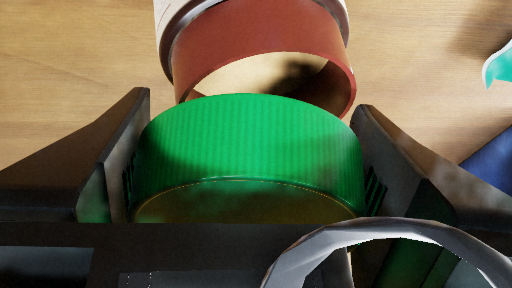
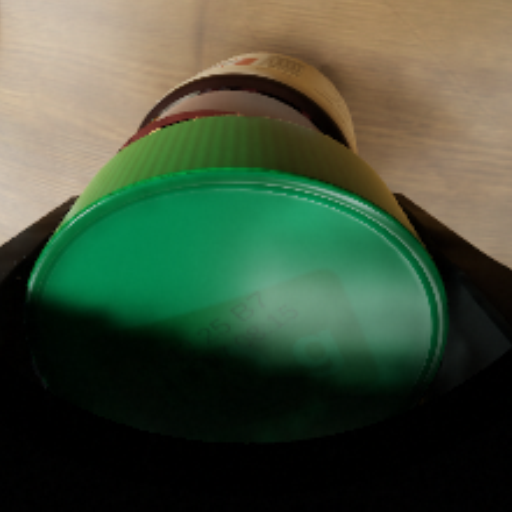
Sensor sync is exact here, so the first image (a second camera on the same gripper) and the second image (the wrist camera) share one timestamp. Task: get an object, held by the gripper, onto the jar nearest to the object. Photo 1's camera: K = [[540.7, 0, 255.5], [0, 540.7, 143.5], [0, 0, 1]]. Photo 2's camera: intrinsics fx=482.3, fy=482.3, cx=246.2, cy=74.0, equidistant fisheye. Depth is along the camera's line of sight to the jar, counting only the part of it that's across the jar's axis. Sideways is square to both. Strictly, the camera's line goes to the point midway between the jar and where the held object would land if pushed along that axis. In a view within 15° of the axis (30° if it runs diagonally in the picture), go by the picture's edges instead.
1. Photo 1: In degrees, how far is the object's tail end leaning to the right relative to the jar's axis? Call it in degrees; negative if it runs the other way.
-10

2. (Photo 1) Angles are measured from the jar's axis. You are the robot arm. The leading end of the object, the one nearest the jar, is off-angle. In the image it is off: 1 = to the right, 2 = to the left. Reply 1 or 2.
1

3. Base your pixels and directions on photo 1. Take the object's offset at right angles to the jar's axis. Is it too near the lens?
Yes

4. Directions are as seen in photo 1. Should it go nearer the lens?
No

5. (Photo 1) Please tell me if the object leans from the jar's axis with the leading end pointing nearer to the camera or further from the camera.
Further
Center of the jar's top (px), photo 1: [267, 108]
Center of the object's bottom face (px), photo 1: [249, 160]
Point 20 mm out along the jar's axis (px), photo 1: [278, 161]
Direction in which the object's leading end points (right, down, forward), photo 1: [0.03, -0.84, 0.54]
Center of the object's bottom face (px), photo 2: [237, 282]
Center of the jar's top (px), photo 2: [216, 233]
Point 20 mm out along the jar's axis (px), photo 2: [191, 280]
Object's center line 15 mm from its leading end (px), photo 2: [235, 331]
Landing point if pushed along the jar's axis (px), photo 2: [254, 237]
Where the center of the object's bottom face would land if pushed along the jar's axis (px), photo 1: [240, 110]
